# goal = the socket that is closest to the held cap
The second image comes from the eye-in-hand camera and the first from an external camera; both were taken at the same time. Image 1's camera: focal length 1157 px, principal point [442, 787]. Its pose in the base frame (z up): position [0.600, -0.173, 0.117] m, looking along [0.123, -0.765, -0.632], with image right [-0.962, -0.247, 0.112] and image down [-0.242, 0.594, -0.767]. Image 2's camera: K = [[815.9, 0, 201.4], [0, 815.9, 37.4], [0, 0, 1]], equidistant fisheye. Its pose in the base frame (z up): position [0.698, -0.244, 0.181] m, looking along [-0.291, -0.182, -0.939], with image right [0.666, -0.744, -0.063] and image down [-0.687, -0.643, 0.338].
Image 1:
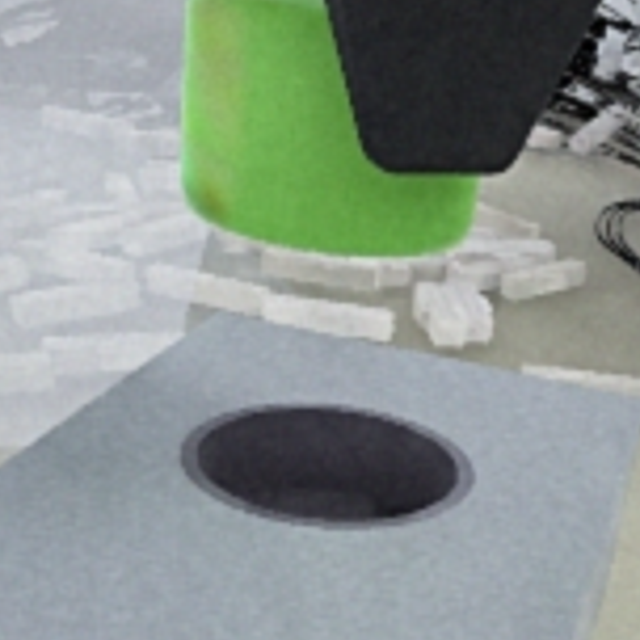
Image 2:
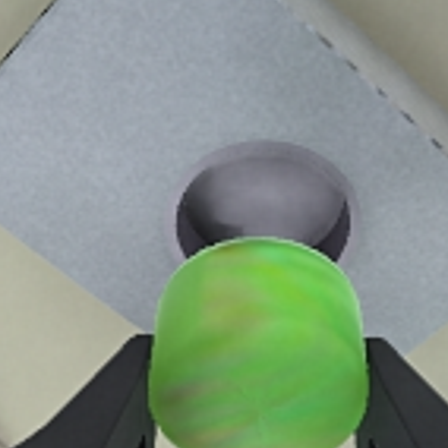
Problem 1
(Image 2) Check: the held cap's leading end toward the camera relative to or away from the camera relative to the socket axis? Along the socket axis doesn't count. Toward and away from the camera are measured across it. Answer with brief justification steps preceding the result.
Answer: Image 2: leading end at [258, 316], socket at [263, 227]
Image 1: leading end at [328, 215], socket at [329, 460]
Let g be the gap along the axis, d the offset away from image 2's camera, and s the offset to the right in image 2
s ≈ -0.7 mm
In image 2 it looks 13.4 mm out along the axis: 0.55 g + 0.84 d = 13.4
In image 1 it looks 24.6 mm out along the axis: 0.91 g + 0.18 d + 0.37 s = 24.6
Solving: g = 27.8 mm, d = -2.2 mm
So: Toward

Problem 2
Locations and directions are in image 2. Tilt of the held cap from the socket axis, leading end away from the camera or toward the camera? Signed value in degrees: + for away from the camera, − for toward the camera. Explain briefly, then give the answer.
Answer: Leading end at [258, 316]
10 mm back along its center line: [258, 362]
If it were straight, that would be at [258, 361]
The difference has a component of 1.2 px away from the camera
At about 5.18 px/mm, that's 1.2 / 5.18 = 0.2 mm
Its tail end leans asin(0.2 / 10) = 1° that way, so its leading end points toward the camera
So: -1

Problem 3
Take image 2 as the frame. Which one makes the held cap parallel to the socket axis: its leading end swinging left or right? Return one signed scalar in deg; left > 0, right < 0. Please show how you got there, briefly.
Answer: Leading end at [258, 316]
10 mm back along its center line: [258, 362]
If it were straight, that would be at [258, 361]
The difference has a component of 0.1 px right
At about 7.2 px/mm, that's 0.1 / 7.2 = 0.0 mm
Its tail end leans asin(0.0 / 10) = 0° that way
So: 0
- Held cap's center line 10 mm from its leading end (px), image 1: [335, 106]
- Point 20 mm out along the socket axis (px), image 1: [338, 288]
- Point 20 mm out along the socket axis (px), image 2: [263, 295]
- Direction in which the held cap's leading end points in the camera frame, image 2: [0.06, -0.36, 0.93]
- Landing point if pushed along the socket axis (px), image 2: [258, 218]
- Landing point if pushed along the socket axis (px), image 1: [316, 464]
